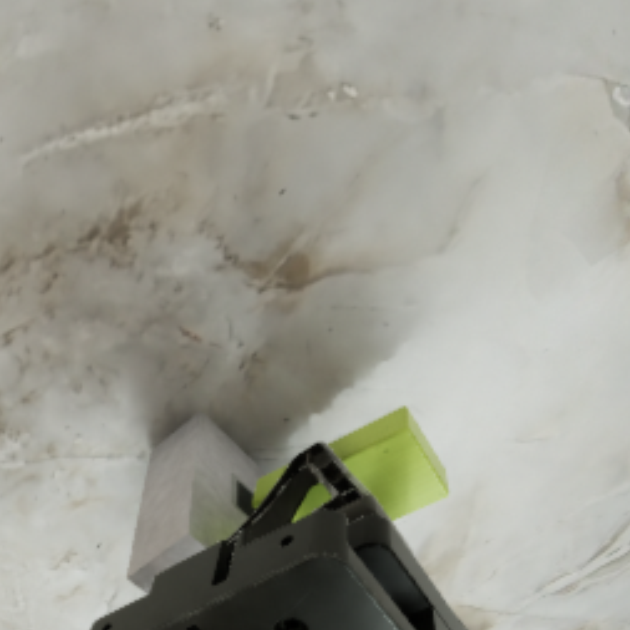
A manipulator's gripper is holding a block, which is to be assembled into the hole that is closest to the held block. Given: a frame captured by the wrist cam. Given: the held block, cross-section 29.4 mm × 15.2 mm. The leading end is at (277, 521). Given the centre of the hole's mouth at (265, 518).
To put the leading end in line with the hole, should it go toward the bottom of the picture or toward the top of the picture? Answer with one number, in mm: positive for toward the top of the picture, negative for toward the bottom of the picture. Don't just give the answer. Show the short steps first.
Leading end at (277, 521), hole at (265, 518)
Gap along the axis ≈ 4.9 mm
Pushed straight in, it lands at (266, 528)
Its miss has a component of 9.2 px toward the bottom of the picture
Scale that way ≈ 2.85 px/mm
Offset = 9.2 / 2.85 = 3.2 mm
So: 3.2
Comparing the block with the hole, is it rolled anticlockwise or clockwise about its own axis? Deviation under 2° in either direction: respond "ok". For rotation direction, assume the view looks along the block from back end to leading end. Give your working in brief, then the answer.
Across its leading end, its midline runs from (252, 491) to (300, 549)
Matched to the hole, that would run from (252, 493) to (301, 547)
So it's rolled about 5° clockwise
So: Clockwise
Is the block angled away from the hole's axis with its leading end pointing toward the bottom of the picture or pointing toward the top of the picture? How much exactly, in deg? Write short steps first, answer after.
Leading end at (277, 521)
50 mm back along its center line: (406, 460)
If it were straight, that would be at (396, 439)
The difference has a component of 22.3 px toward the bottom of the picture
At about 3.11 px/mm, that's 22.3 / 3.11 = 7.2 mm
Its back end leans asin(7.2 / 50) = 8° that way, so its leading end points toward the top of the picture
So: Up, 8°
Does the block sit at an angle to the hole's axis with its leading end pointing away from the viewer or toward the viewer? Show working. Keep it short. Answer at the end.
If it were straight, the block would be seen about 69° from end-on
It's seen about 65° from end-on
Its back end leans 69 - 65 = 4° toward the viewer, so its leading end points away from the viewer
So: Away
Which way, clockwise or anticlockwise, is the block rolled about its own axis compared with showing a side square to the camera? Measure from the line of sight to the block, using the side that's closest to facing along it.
Anticlockwise
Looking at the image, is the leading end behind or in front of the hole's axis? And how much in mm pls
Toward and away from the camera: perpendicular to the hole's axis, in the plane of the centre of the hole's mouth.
Hard to tell from this view: probably between 10.0 mm in front and 0.0 mm. A closer look or another angle would help.
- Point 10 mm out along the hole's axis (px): (287, 503)
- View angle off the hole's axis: 68°
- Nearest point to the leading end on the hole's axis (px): (275, 511)
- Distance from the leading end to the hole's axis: 5.3 mm
